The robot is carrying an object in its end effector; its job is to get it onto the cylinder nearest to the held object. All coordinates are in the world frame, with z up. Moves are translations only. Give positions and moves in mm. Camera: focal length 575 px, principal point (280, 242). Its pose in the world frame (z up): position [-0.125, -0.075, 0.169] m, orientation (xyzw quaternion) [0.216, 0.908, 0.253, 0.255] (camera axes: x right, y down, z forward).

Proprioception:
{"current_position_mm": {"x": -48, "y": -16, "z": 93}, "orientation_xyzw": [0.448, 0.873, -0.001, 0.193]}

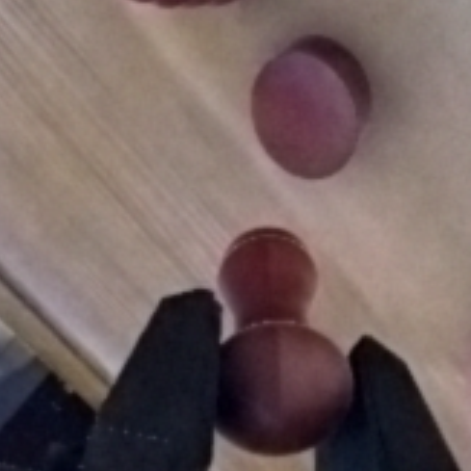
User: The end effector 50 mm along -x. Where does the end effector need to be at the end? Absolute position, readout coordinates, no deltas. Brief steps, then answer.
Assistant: Now at {"x": -48, "y": -16, "z": 93}
Move by {"x": -50, "y": 0, "z": 0}
x: -48 - 50 = -98
y: -16 + 0 = -16
z: 93 + 0 = 93
Answer: {"x": -98, "y": -16, "z": 93}
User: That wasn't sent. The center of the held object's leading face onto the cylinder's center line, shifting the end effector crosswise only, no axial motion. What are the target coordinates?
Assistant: {"x": -53, "y": -36, "z": 93}
